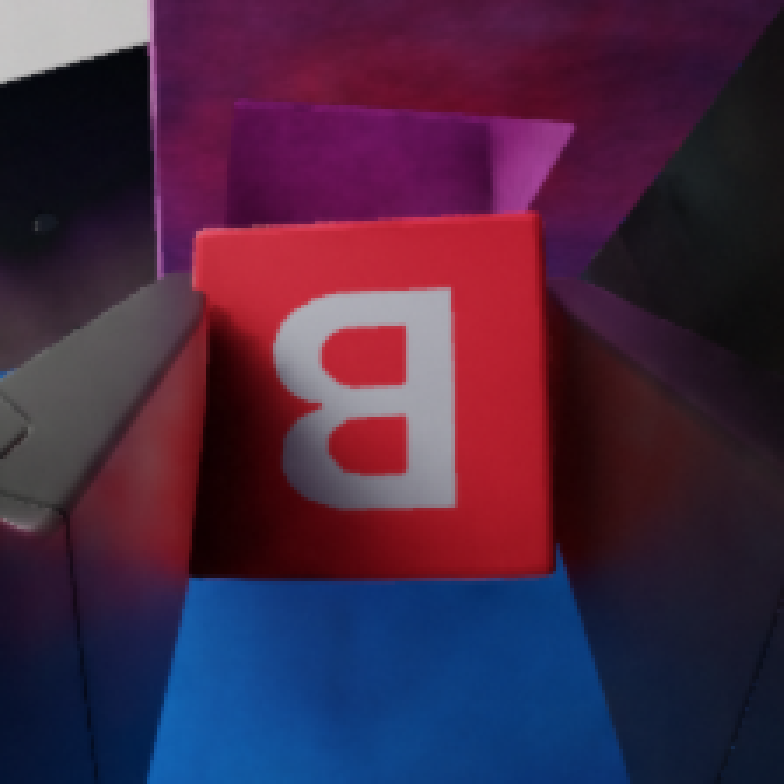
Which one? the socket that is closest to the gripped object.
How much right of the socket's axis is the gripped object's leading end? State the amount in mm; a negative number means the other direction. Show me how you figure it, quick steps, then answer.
Leading end at (386, 265), socket at (383, 189)
Gap along the axis ≈ 9.4 mm
Pushed straight in, it lands at (385, 178)
Its miss has a component of 2.1 px right
Scale that way ≈ 9.98 px/mm
Offset = 2.1 / 9.98 = 0.2 mm
Answer: 0.2
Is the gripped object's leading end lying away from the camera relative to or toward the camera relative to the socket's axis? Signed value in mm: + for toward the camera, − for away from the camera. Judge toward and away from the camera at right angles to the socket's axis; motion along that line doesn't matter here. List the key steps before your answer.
Leading end at (386, 265), socket at (383, 189)
Gap along the axis ≈ 9.4 mm
Pushed straight in, it lands at (385, 178)
Its miss has a component of 11.0 px toward the camera
Scale that way ≈ 4.56 px/mm
Offset = 11.0 / 4.56 = 2.4 mm
Answer: 2.4
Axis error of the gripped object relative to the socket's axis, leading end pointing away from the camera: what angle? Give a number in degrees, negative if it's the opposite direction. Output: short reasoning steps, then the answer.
Leading end at (386, 265)
20 mm back along its center line: (388, 474)
If it were straight, that would be at (387, 469)
The difference has a component of 6.4 px away from the camera
At about 2.46 px/mm, that's 6.4 / 2.46 = 2.6 mm
Its tail end leans asin(2.6 / 20) = 7° that way, so its leading end points toward the camera
Answer: -7
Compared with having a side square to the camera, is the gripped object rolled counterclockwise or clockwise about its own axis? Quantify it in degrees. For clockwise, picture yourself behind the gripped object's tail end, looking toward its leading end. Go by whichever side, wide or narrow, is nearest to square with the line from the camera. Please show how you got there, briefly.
Across its leading end, its midline runs from (234, 272) to (542, 257)
Square to the camera, that would run from (231, 267) to (541, 262)
So it's rolled about 7° counterclockwise
Answer: counterclockwise, 7°
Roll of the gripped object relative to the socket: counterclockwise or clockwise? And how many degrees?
counterclockwise, 16°
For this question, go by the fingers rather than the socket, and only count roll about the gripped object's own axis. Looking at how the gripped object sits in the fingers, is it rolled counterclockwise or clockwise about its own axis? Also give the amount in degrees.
counterclockwise, 13°
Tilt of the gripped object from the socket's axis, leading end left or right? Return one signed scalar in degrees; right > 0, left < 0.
0
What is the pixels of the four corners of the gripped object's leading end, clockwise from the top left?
(192, 227), (543, 207), (541, 295), (268, 307)
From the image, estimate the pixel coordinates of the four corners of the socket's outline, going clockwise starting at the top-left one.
(234, 98), (578, 122), (496, 258), (222, 243)
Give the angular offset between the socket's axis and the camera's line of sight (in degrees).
63°
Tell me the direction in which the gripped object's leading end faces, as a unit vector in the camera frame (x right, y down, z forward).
[0.01, -0.95, 0.32]
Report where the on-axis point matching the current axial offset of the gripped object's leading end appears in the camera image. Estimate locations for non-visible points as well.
(384, 275)
